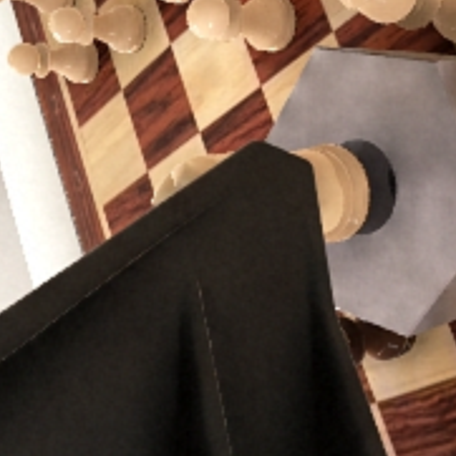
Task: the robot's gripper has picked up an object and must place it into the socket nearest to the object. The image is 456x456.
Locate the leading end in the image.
(333, 192)
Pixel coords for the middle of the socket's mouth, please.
(358, 187)
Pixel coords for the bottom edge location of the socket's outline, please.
(364, 234)
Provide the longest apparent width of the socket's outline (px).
96 px
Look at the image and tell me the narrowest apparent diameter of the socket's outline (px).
73 px
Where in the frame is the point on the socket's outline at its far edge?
(323, 191)
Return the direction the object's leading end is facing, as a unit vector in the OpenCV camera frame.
[0.69, -0.06, 0.72]
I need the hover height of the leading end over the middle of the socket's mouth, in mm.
9.2 mm
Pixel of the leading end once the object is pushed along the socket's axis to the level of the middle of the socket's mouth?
(365, 188)
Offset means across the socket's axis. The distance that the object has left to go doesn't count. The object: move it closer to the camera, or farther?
Farther
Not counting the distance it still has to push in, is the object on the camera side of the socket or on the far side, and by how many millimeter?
On the camera side, 1.8 mm.
